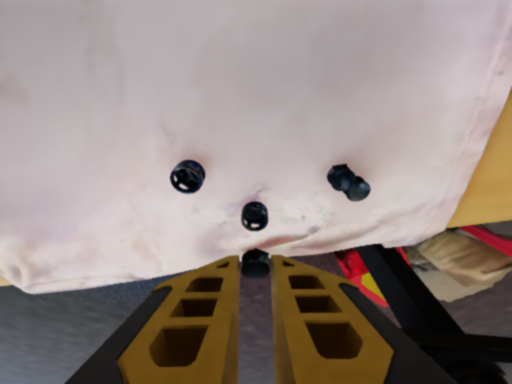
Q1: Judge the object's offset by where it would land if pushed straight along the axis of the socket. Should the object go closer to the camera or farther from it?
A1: Closer

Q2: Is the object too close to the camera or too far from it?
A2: Too far
